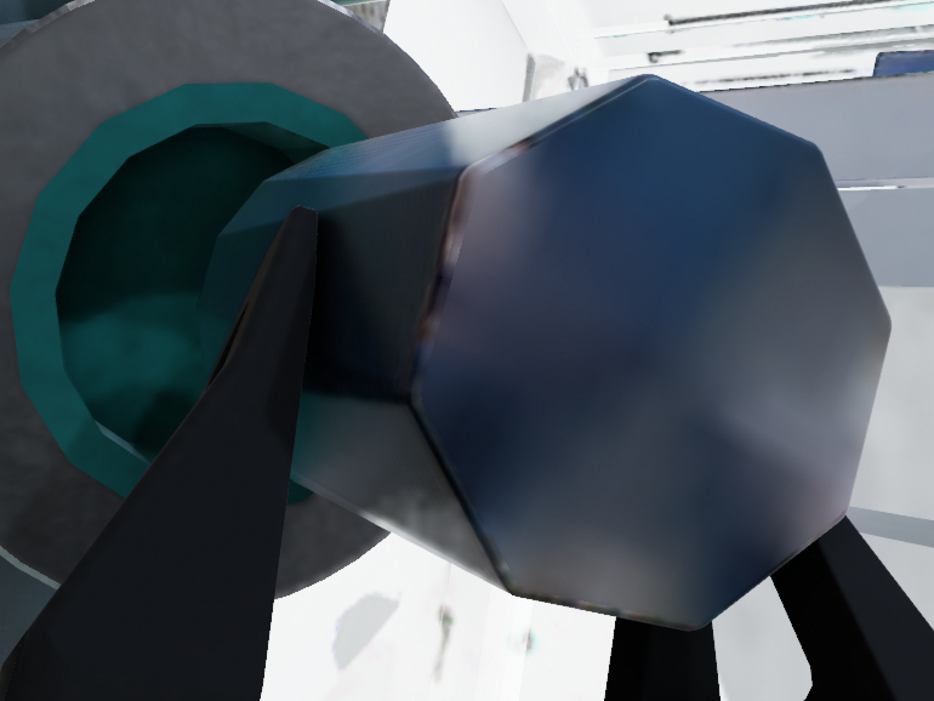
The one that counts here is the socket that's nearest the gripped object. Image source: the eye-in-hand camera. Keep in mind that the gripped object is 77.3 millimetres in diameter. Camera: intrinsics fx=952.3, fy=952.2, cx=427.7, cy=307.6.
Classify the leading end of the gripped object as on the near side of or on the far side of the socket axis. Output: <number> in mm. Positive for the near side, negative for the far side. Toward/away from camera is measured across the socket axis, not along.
-25.5
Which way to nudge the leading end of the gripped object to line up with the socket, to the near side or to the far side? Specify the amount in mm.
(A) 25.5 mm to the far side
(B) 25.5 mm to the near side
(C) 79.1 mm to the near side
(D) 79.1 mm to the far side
B
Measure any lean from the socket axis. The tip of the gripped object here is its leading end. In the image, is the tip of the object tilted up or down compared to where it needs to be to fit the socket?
down
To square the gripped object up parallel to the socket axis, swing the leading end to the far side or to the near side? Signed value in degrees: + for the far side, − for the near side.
-13
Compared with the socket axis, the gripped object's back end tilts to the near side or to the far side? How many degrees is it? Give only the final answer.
Near side, 13 deg
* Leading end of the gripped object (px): (374, 321)
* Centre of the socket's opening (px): (247, 305)
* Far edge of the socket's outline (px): (397, 348)
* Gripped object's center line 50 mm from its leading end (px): (455, 331)
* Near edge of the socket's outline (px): (62, 252)
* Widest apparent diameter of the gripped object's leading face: 350 px
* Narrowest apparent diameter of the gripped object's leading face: 330 px
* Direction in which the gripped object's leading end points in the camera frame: [-0.34, -0.02, 0.94]
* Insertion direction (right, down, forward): [-0.53, -0.12, 0.84]
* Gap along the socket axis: 11.4 mm
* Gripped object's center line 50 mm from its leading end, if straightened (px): (508, 357)
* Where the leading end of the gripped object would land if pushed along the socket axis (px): (351, 314)
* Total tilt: 14 deg
